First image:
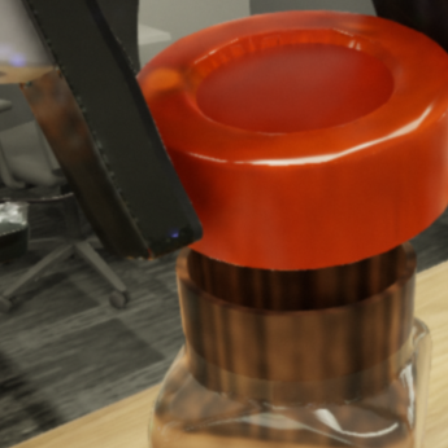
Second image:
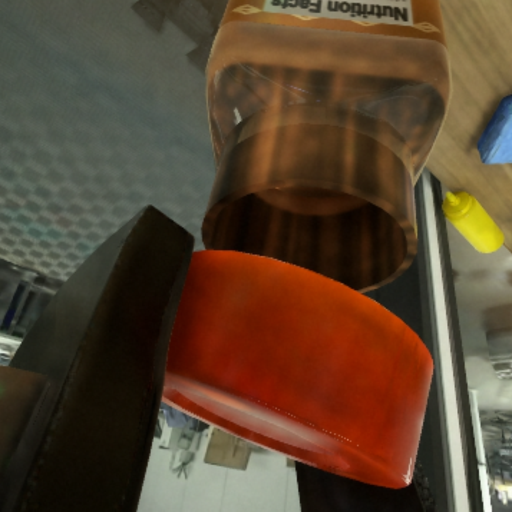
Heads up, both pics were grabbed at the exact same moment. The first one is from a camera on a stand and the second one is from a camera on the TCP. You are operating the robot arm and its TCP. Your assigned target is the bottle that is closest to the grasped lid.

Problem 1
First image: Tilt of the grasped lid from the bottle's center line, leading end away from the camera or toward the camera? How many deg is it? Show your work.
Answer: If it were straight, the grasped lid would be seen about 69° from end-on
It's seen about 57° from end-on
Its tail end leans 69 - 57 = 12° toward the camera, so its leading end points away from the camera
Final answer: Away, 12°
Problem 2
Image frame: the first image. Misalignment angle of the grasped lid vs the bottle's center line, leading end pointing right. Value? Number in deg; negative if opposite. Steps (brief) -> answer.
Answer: Leading end at [303, 173]
10 mm back along its center line: [296, 111]
If it were straight, that would be at [301, 104]
The difference has a component of 4.5 px left
At about 7.28 px/mm, that's 4.5 / 7.28 = 0.6 mm
Its tail end leans asin(0.6 / 10) = 3° that way, so its leading end points right
Final answer: 3
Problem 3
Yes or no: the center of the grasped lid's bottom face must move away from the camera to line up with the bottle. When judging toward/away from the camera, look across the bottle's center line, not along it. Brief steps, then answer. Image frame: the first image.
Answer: The first image: leading end at [303, 173], bottle at [296, 257]
The second image: leading end at [286, 333], bottle at [304, 251]
Let g be the gap along the axis, d the offset away from the first image's camera, and s the offset to the right in the first image
s ≈ 1.5 mm
In the first image it looks 12.1 mm out along the axis: 0.9 g + 0.45 d = 12.1
In the second image it looks -1.7 mm across the axis (right is positive): 0.98 d + 0.18 s = -1.7
Solving: g = 14.4 mm, d = -2.0 mm
Final answer: Yes
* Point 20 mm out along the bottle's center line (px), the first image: [291, 132]
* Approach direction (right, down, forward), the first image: [-0.01, 0.85, 0.52]
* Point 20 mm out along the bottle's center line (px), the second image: [293, 365]
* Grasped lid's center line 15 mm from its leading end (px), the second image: [251, 428]
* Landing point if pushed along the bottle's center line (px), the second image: [294, 256]
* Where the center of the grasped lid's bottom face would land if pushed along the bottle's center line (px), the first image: [306, 262]
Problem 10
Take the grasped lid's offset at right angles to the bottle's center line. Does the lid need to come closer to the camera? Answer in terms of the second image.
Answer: Yes.
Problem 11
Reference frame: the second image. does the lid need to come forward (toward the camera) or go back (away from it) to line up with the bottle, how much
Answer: forward, 1.8 mm
